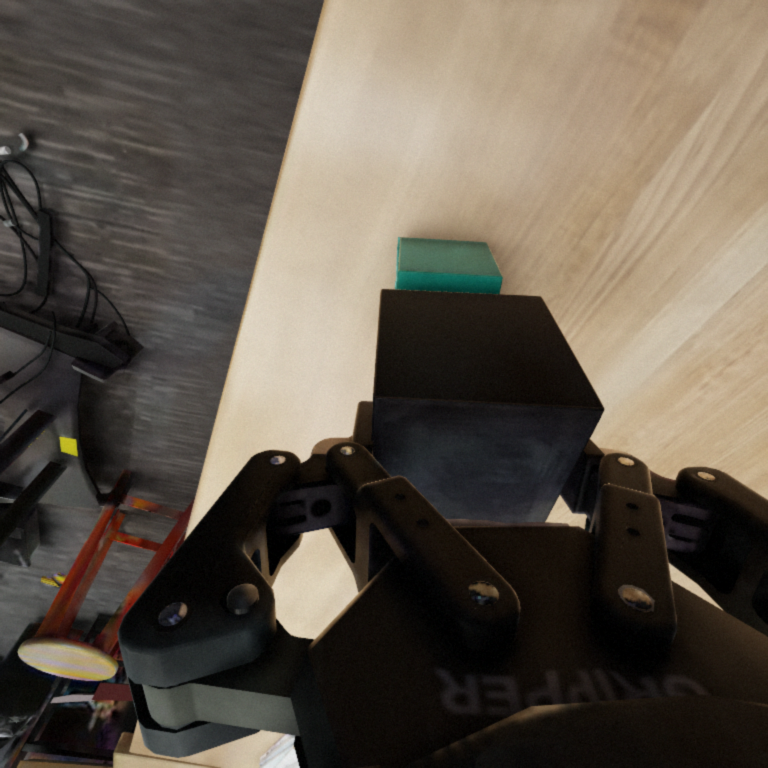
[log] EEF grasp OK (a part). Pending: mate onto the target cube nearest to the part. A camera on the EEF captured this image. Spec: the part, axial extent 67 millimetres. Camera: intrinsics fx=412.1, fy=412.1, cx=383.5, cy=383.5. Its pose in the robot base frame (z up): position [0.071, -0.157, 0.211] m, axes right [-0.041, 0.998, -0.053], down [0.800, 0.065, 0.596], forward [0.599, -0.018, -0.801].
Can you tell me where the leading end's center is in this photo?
(449, 357)
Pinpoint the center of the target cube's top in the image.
(443, 322)
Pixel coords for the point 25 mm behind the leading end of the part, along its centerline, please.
(455, 393)
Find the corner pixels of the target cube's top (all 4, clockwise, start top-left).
(397, 269), (504, 276), (483, 367), (391, 361)
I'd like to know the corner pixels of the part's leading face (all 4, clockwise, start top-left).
(380, 287), (542, 295), (504, 412), (375, 406)
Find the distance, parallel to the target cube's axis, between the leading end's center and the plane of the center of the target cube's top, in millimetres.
5.8 mm
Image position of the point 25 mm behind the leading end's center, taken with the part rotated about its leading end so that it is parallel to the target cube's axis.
(454, 390)
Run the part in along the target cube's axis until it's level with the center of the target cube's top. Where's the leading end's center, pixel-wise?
(448, 350)
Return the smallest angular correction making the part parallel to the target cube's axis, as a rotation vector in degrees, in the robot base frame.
[2, -3, 0]
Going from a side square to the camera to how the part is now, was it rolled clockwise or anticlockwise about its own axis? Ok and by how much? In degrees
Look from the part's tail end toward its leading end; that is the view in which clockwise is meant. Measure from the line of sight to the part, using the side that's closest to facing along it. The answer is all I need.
clockwise, 15°
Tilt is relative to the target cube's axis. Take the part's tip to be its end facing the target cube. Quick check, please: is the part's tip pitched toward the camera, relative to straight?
Yes
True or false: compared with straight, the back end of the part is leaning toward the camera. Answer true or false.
false
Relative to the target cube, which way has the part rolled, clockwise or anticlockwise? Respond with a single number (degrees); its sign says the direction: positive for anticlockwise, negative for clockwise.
0
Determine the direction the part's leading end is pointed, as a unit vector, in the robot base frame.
[-0.06, -0.03, -1.00]
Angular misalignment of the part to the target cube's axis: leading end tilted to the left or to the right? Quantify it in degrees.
left, 1°
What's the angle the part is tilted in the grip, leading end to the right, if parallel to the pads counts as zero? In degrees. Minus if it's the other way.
0
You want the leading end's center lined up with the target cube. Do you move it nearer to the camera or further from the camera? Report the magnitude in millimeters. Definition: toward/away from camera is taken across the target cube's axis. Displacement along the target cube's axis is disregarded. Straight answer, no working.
nearer, 15.1 mm
